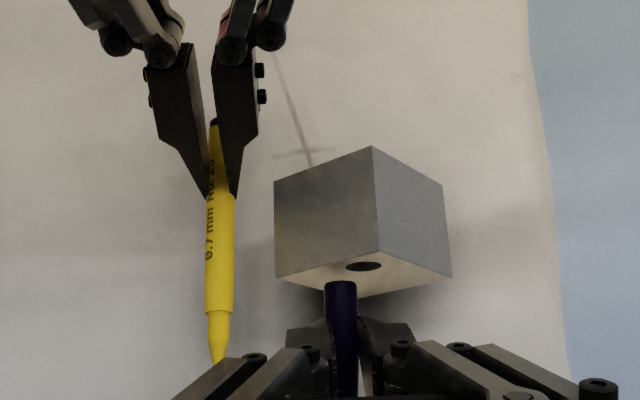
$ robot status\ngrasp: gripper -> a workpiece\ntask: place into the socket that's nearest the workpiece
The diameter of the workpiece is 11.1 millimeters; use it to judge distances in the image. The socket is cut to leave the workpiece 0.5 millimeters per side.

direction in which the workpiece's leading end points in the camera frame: [-0.03, -0.94, 0.35]
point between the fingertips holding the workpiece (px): [341, 324]
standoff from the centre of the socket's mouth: 4.9 mm
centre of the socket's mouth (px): [363, 266]
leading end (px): [340, 284]
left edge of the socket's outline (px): [345, 267]
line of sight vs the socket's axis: 74 degrees

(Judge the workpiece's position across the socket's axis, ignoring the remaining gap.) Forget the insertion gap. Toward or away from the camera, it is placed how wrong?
Too far away from the camera

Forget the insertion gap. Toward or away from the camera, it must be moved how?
Toward the camera
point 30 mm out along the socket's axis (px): [369, 357]
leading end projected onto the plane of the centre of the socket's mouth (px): [339, 269]
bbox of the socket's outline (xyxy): [345, 261, 381, 271]
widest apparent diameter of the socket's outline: 36 px
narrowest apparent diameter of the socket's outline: 10 px
